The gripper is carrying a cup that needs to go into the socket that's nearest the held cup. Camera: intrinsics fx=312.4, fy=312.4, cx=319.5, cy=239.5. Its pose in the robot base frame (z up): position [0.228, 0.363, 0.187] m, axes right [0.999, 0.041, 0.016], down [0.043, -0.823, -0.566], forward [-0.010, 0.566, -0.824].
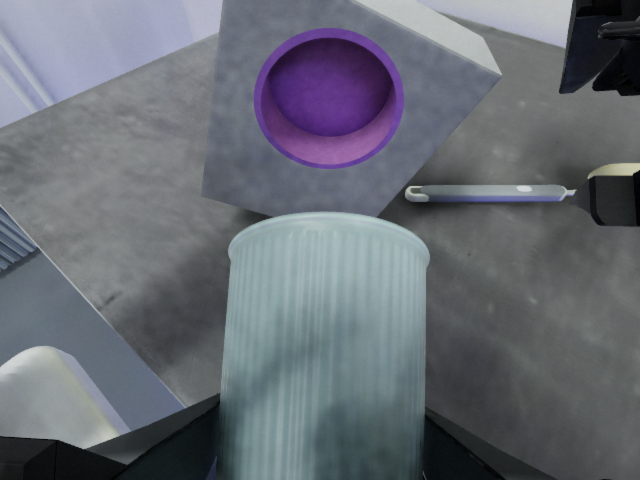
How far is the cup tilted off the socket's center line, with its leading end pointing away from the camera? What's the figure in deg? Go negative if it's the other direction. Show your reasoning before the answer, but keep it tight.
If it were straight, the cup would be seen about 59° from end-on
It's seen about 68° from end-on
Its tail end leans 68 - 59 = 9° farther from the camera, so its leading end points closer to the camera
Final answer: -9
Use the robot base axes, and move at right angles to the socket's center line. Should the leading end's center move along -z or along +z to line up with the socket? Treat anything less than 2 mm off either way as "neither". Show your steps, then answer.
Move right ≈ -4.9 mm, along [1.00, -0.02, -0.02]
Move farther from the camera ≈ 0.0 mm, along [-0.02, 0.00, -1.00]
z: -4.9 × -0.02 + 0.0 × -1.0 = 0.1 mm
Final answer: neither
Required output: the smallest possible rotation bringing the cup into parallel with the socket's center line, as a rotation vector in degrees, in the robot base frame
[-8, 0, -1]
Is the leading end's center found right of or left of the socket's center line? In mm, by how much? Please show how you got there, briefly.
Leading end at (326, 261), socket at (327, 112)
Gap along the axis ≈ 107.7 mm
Pushed straight in, it lands at (335, 112)
Its miss has a component of 7.8 px right
Scale that way ≈ 1.6 px/mm
Offset = 7.8 / 1.6 = 4.9 mm
Final answer: 4.9 mm right
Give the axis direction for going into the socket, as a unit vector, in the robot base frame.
[0.02, 1.00, 0.00]
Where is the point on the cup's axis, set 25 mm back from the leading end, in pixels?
(324, 319)
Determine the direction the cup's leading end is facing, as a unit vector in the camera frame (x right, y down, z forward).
[0.05, -0.90, 0.44]
